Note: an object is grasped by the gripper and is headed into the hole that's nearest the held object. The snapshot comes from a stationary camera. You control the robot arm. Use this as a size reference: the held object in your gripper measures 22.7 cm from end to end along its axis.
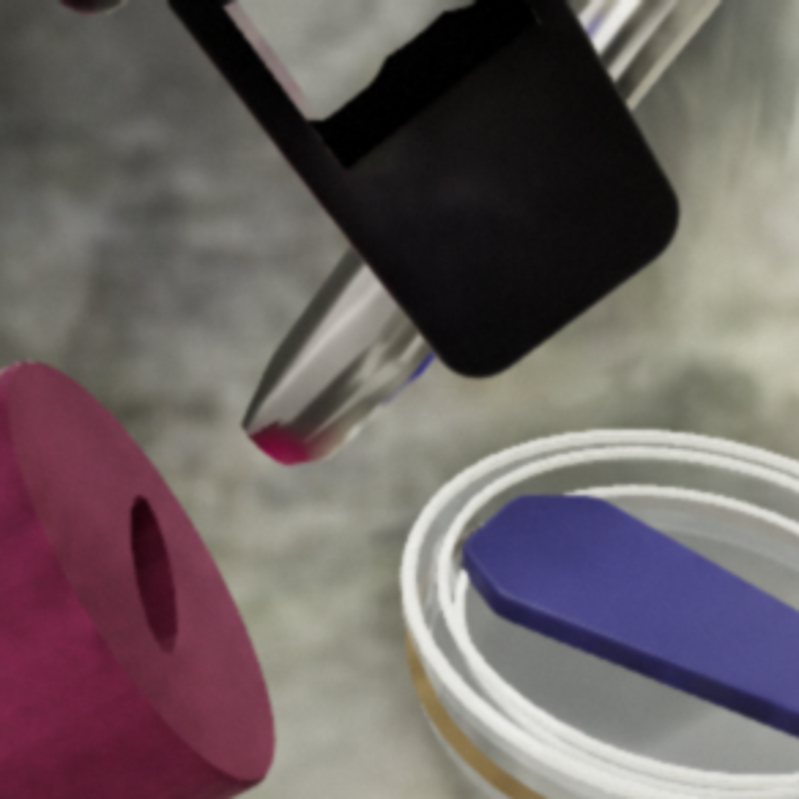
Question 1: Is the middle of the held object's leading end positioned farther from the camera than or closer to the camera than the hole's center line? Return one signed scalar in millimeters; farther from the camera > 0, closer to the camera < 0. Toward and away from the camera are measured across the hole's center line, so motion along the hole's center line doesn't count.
-4.5
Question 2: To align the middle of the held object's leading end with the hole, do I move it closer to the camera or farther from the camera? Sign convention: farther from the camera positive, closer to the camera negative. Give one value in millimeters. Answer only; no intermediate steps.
4.5
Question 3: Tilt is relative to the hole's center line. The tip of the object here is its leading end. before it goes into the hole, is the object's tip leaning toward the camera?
no
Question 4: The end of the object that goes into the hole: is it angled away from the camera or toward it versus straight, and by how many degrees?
Away from the camera, 10°
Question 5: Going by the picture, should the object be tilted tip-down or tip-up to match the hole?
tip-up
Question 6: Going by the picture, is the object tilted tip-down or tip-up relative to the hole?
tip-down
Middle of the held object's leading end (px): [267, 442]
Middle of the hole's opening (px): [153, 569]
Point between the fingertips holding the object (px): [507, 236]
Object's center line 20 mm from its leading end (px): [411, 274]
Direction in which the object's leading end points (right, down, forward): [-0.66, 0.69, 0.29]
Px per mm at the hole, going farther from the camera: 3.0
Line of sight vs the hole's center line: 74 degrees
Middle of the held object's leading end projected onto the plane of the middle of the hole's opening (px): [112, 527]
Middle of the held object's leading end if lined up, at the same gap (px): [303, 488]
